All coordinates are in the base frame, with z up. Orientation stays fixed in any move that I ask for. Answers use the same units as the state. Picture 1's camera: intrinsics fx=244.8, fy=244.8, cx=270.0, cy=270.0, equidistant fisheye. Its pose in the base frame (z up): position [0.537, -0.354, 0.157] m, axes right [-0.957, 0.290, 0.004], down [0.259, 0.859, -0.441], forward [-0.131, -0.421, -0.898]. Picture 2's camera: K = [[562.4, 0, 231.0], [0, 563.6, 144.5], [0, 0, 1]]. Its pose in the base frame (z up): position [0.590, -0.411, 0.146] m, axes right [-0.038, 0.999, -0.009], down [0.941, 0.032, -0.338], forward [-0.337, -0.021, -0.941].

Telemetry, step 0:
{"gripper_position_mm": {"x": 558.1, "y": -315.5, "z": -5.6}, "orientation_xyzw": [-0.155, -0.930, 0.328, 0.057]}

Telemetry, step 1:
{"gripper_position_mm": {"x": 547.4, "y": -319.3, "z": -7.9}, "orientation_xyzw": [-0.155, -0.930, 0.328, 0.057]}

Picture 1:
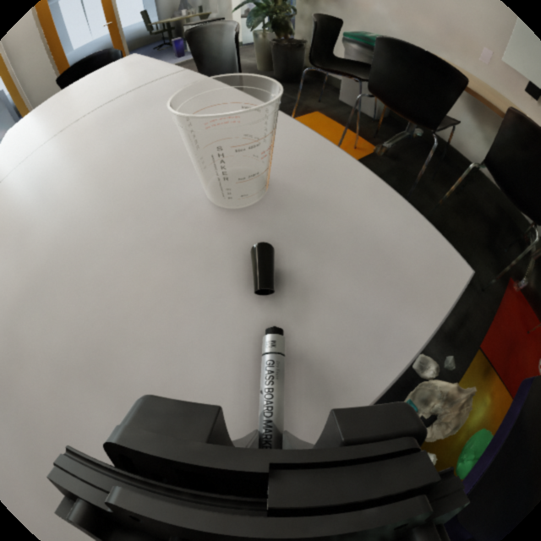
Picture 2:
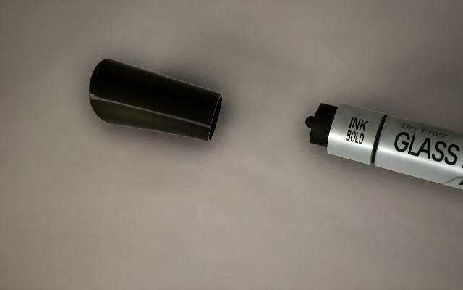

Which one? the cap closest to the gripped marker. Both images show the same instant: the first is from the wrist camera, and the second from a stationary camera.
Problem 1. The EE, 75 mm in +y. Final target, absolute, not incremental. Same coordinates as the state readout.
{"x": 547.4, "y": -244.3, "z": -7.9}
